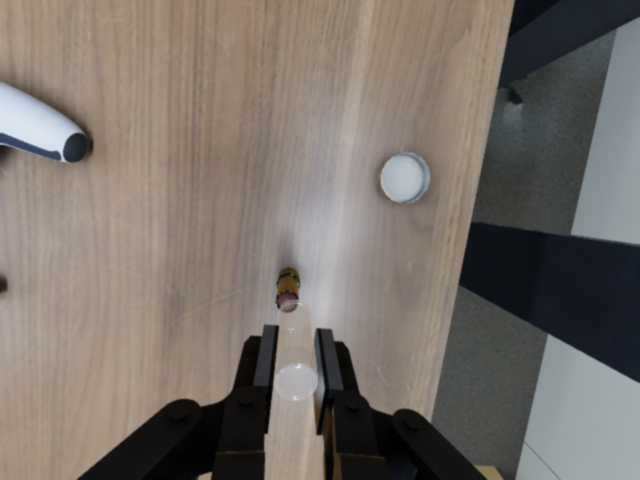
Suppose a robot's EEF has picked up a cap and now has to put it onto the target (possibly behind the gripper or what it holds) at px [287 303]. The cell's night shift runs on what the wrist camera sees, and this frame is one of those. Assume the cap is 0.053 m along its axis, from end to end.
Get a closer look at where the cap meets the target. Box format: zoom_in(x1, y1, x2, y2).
zoom_in(240, 250, 340, 350)
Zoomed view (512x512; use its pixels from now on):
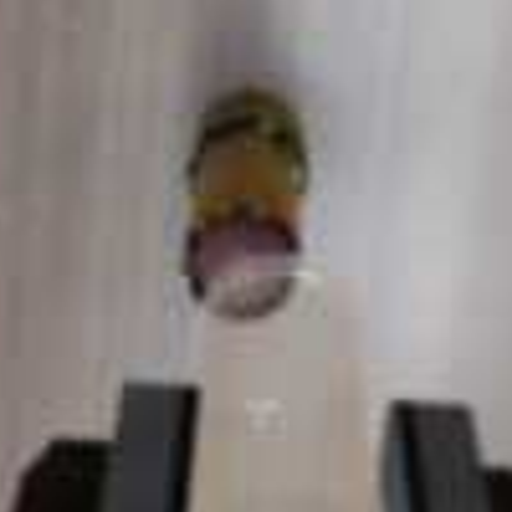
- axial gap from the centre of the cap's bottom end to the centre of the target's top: 26.8 mm
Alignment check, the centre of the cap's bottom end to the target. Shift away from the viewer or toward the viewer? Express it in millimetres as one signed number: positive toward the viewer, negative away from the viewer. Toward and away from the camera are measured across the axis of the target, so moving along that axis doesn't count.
-2.9
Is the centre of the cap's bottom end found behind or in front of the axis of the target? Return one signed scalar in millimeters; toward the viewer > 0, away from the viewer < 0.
2.9
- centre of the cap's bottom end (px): [278, 332]
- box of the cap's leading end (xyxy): [192, 255, 362, 407]
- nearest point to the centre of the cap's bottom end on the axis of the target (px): [235, 357]
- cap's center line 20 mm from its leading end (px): [281, 438]
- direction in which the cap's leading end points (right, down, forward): [-0.09, -0.28, 0.96]
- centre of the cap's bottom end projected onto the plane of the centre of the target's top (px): [278, 251]
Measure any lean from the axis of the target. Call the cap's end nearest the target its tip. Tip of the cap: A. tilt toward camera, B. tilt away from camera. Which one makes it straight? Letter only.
B
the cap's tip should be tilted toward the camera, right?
no
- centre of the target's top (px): [241, 273]
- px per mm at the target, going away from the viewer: 7.9
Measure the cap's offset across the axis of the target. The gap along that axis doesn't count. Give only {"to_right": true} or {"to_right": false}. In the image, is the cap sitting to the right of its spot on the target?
{"to_right": true}
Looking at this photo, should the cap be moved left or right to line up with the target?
It should be moved left.
